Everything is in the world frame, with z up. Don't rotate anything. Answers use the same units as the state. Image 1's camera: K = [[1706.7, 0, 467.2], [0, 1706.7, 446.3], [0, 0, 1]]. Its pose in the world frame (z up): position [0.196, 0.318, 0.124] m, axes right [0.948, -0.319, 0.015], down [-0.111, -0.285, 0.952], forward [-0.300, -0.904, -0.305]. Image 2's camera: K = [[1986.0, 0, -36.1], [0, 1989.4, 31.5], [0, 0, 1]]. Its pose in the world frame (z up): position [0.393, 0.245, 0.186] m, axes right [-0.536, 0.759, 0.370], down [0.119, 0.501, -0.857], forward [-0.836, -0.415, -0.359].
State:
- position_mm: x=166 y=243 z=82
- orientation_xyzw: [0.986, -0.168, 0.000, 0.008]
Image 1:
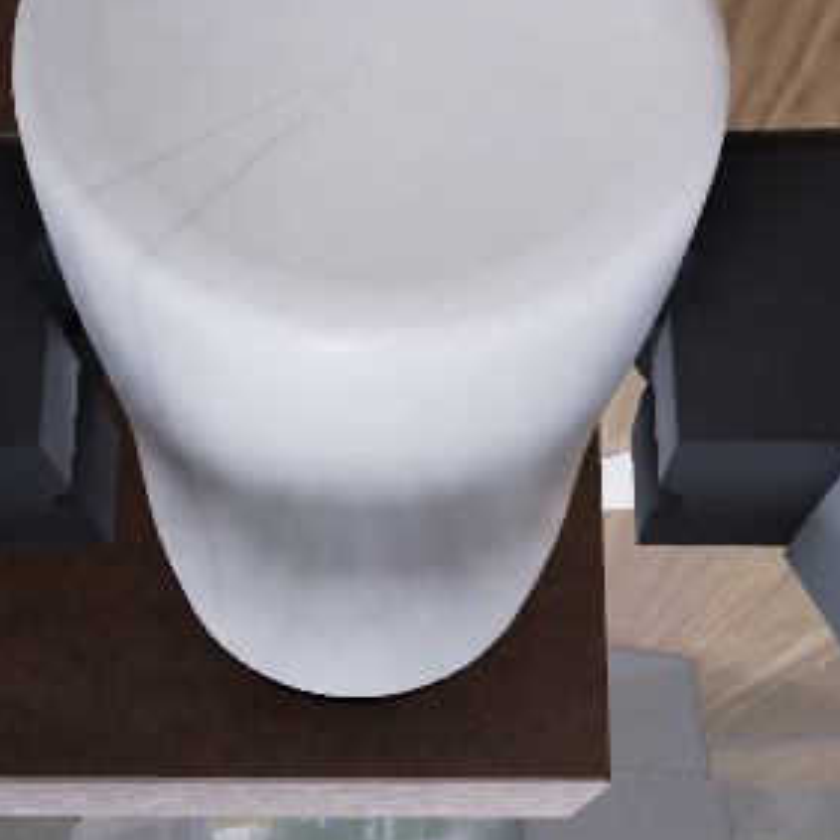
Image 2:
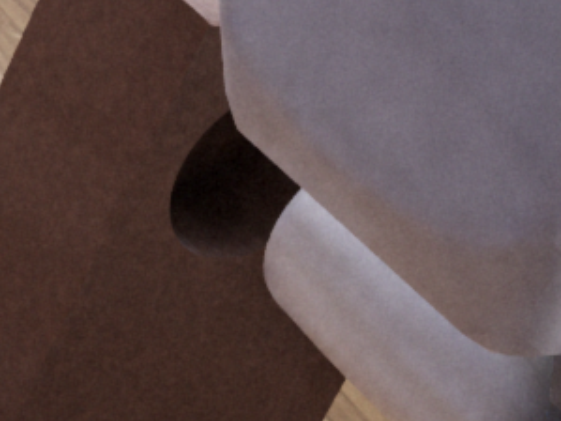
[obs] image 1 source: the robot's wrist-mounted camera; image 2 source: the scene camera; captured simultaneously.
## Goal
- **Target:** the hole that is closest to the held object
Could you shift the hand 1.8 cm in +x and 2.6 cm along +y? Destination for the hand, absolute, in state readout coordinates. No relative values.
x=184 y=269 z=82
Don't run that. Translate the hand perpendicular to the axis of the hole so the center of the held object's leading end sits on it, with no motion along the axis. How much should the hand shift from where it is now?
x=0 y=0 z=-3
